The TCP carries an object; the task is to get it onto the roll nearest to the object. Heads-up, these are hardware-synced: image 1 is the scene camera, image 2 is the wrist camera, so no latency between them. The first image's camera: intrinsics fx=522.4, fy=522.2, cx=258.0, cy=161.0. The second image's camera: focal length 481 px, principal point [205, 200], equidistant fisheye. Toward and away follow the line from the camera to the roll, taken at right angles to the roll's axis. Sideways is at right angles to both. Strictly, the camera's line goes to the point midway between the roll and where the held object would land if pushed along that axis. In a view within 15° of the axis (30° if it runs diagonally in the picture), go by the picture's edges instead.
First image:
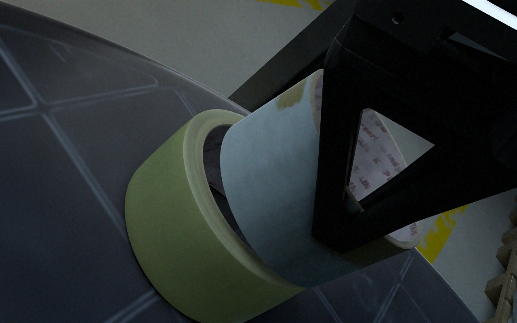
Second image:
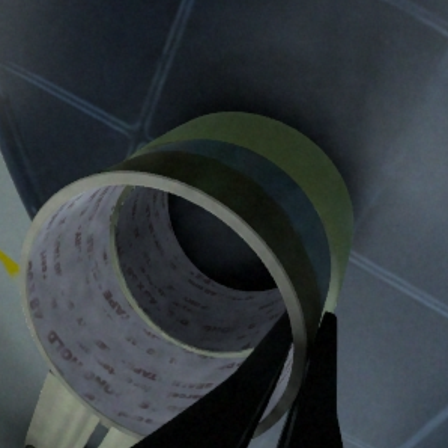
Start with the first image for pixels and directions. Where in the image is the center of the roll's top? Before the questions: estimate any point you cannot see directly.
[265, 191]

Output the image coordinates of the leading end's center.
[282, 200]

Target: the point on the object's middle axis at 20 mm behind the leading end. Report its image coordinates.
[316, 182]

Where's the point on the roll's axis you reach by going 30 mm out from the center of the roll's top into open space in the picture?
[310, 158]

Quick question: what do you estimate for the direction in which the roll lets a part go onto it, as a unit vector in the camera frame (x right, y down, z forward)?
[-0.68, 0.52, 0.51]

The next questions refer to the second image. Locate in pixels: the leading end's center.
[207, 261]

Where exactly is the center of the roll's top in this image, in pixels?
[204, 270]

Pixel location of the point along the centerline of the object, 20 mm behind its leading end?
[185, 286]

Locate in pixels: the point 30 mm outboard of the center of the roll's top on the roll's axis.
[169, 316]

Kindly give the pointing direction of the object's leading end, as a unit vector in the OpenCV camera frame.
[0.35, -0.27, 0.90]

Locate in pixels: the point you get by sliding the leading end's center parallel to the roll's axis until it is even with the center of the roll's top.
[213, 254]

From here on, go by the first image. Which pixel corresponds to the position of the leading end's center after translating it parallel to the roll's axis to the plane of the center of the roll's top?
[274, 205]

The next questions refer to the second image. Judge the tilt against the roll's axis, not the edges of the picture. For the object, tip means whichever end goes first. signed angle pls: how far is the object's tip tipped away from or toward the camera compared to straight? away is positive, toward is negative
+6°

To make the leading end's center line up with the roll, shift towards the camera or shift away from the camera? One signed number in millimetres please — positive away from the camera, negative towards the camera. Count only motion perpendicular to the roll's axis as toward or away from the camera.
8.1

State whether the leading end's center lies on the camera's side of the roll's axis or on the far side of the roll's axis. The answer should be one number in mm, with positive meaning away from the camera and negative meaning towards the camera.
-8.1

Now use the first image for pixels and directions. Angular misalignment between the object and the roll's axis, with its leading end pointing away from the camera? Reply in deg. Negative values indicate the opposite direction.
-1
